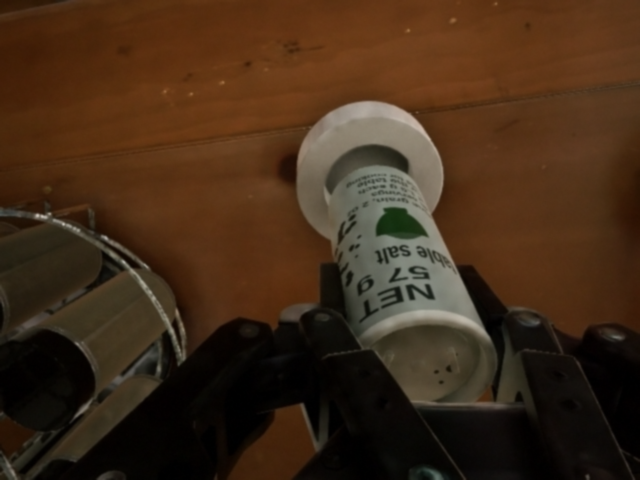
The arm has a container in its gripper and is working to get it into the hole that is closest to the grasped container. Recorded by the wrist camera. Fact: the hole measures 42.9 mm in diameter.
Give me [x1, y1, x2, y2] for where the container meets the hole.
[220, 90, 550, 420]
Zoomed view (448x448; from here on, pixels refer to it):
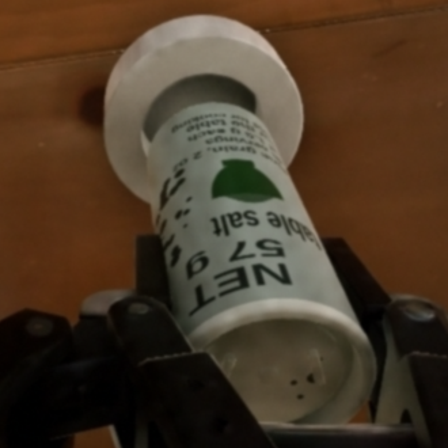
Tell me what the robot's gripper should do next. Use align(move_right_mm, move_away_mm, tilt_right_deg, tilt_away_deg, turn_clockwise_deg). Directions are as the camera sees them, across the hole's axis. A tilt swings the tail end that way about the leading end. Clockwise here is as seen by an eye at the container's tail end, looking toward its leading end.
align(0.3, -1.8, 0, 0, 0)
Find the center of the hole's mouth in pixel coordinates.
(203, 132)
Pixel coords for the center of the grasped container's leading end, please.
(210, 159)
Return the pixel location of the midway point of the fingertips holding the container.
(234, 270)
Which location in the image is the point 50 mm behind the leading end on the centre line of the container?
(234, 251)
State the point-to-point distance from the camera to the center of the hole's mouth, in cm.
22.3 cm
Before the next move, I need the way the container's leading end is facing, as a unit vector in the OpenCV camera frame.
[-0.03, -0.53, 0.85]
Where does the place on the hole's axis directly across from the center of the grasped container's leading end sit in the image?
(209, 154)
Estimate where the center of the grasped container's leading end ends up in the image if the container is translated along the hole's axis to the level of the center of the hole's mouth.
(204, 137)
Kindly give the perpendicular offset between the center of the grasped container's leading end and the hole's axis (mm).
1.8 mm
